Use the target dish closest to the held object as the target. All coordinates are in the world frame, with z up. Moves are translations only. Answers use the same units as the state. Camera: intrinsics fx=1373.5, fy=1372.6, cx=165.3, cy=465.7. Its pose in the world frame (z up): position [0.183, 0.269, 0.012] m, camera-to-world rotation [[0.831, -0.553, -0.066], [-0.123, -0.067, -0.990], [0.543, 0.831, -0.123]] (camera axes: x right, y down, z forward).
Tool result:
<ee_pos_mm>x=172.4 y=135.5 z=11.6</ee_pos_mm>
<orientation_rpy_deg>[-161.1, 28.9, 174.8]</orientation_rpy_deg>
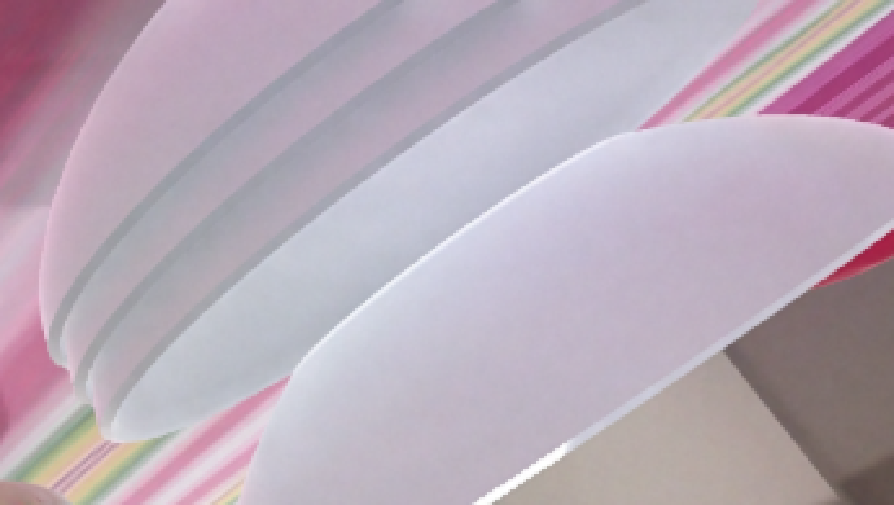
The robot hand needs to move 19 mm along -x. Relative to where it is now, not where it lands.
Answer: x=-19.0 y=0.0 z=0.0
